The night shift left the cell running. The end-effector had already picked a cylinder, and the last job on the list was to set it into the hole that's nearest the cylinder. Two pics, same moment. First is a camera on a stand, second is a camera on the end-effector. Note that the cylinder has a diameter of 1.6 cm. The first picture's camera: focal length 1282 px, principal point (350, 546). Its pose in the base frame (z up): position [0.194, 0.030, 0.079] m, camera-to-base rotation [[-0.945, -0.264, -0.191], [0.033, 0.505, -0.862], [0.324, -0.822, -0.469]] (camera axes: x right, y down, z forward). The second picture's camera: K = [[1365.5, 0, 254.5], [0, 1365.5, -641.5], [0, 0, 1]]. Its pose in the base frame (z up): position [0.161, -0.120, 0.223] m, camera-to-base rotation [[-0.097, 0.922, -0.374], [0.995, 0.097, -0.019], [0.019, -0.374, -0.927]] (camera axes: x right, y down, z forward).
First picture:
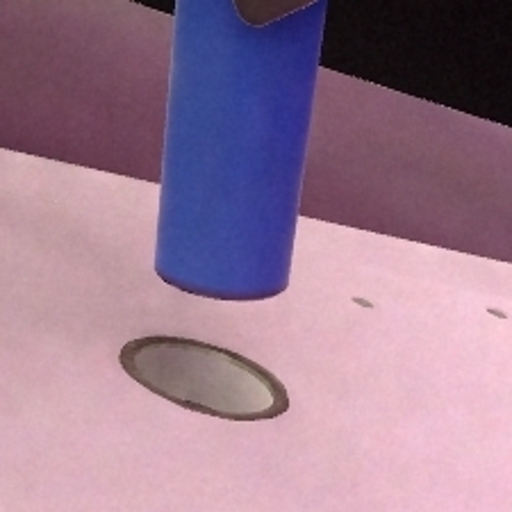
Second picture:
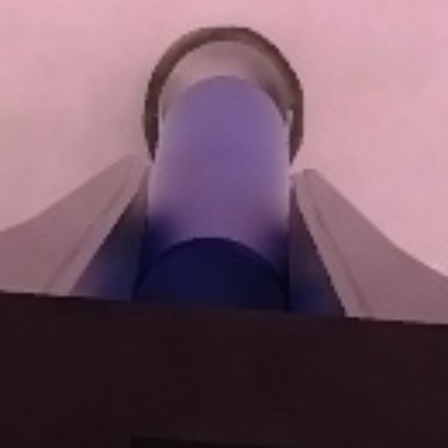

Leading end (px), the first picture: (221, 278)
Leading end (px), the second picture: (223, 144)
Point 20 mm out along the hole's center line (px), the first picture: (252, 224)
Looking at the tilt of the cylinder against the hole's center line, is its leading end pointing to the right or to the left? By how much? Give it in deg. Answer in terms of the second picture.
Right, 1.2°
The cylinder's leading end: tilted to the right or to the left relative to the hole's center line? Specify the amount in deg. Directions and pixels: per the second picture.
Right, 1.2°
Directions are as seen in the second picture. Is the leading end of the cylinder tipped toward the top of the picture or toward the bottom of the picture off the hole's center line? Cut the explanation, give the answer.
Up
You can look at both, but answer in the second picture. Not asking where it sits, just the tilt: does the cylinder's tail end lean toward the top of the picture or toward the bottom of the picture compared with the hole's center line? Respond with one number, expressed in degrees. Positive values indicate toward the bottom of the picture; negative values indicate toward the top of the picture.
9.9
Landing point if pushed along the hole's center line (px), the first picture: (192, 373)
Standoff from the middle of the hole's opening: 13 mm
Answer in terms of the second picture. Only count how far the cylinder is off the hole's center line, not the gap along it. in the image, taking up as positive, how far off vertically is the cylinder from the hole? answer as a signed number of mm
-2 mm
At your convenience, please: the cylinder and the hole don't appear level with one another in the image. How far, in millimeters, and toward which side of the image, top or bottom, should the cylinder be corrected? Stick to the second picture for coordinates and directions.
Toward the top, 2 mm
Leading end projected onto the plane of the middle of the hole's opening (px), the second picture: (223, 129)
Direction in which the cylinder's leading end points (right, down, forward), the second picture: [0.00, 0.21, 0.98]
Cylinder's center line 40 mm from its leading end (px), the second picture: (212, 292)
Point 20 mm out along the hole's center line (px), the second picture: (224, 138)
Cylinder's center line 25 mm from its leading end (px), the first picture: (245, 58)
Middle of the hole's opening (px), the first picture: (205, 376)
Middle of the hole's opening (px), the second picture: (224, 115)
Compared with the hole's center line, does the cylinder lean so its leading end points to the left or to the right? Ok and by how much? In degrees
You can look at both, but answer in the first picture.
Right, 10.0°
